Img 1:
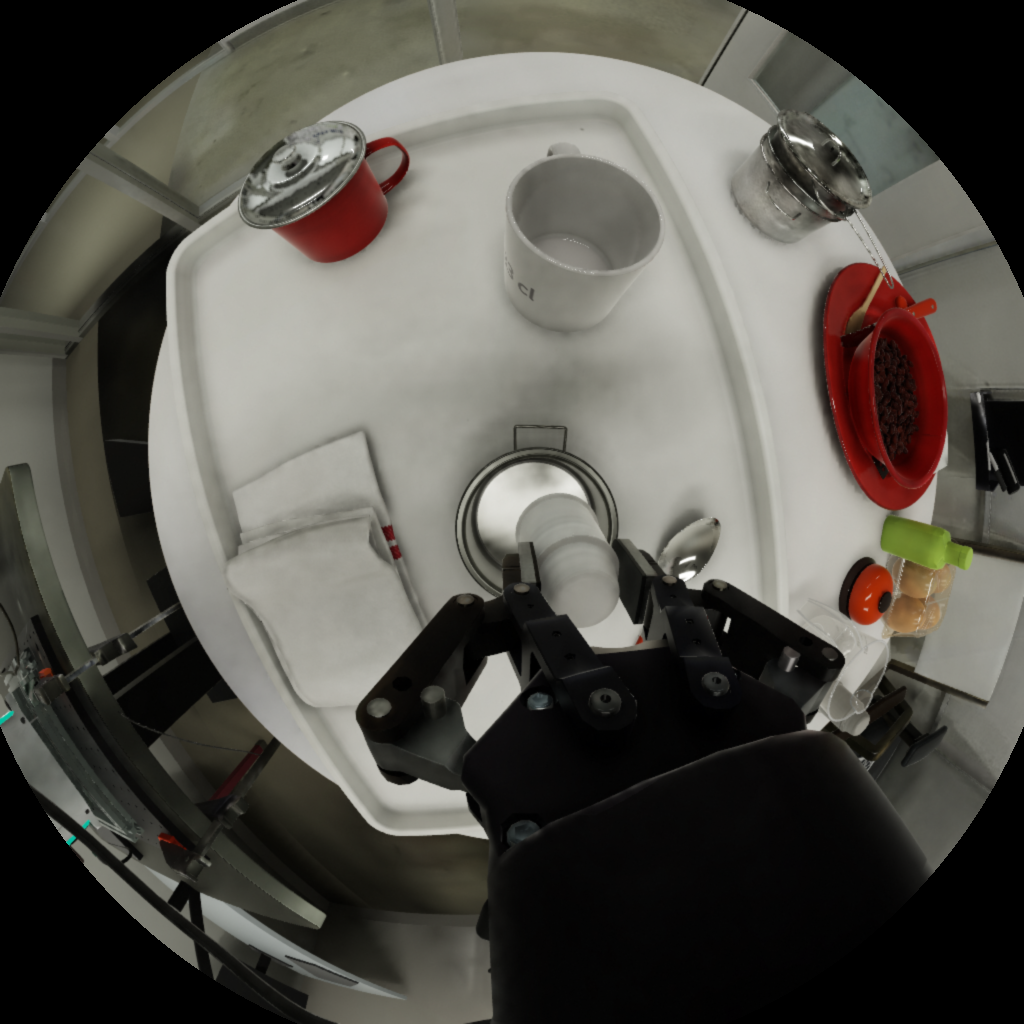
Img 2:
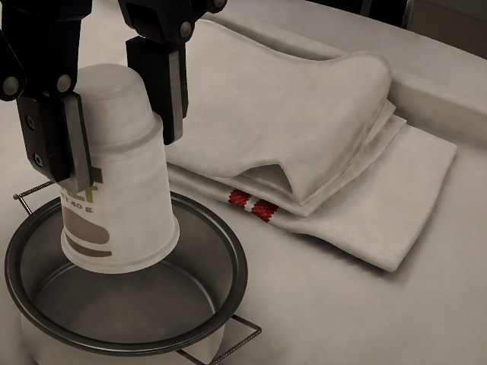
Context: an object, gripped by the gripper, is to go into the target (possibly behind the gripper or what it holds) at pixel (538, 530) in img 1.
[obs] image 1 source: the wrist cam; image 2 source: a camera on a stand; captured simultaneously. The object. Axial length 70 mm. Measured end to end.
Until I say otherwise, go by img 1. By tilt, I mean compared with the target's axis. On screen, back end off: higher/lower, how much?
Lower, 10°
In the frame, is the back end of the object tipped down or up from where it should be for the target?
down
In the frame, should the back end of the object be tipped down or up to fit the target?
up
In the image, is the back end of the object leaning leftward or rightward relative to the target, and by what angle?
Rightward, 3°
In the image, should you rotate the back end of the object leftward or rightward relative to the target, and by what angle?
Leftward, 3°
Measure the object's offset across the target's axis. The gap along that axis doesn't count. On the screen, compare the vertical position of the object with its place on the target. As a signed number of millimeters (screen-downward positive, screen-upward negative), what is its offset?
-3.5 mm
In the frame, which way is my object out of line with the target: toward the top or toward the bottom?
top
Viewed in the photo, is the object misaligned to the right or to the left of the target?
Right
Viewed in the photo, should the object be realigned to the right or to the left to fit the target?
Left
